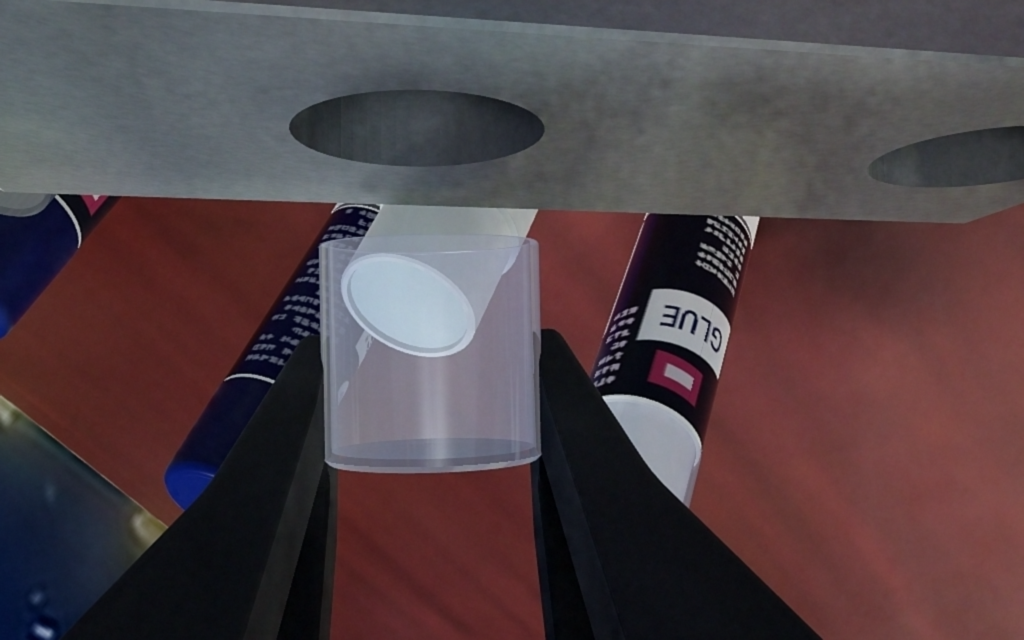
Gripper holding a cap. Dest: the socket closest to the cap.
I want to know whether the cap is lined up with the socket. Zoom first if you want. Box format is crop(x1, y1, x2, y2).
crop(160, 0, 680, 520)
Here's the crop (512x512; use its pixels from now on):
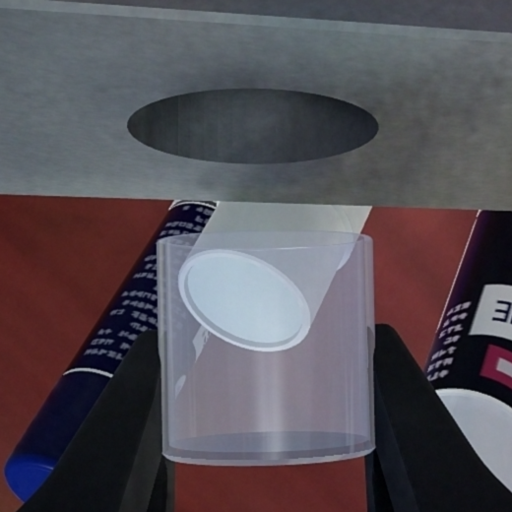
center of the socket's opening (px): x=254, y=130
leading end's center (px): x=265, y=240
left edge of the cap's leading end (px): x=156, y=241
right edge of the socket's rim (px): x=378, y=131
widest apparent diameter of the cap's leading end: 216 px
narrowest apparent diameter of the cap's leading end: 19 px
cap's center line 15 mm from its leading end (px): x=268, y=368
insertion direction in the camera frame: [-0.02, -0.99, 0.13]
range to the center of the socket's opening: 11.3 cm
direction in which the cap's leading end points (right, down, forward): [-0.02, -1.00, 0.01]
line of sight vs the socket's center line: 73 deg
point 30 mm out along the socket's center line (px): x=256, y=421
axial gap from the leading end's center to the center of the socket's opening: 8.4 mm
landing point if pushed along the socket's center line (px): x=264, y=169
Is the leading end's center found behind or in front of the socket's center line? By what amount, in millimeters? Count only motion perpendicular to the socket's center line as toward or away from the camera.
15.4 mm behind
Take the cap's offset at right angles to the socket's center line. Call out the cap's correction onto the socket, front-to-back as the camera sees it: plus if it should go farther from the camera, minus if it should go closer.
-15.4 mm
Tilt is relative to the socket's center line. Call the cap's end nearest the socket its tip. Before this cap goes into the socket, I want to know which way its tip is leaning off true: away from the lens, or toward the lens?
Toward the lens
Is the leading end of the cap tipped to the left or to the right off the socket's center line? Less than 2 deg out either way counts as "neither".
neither
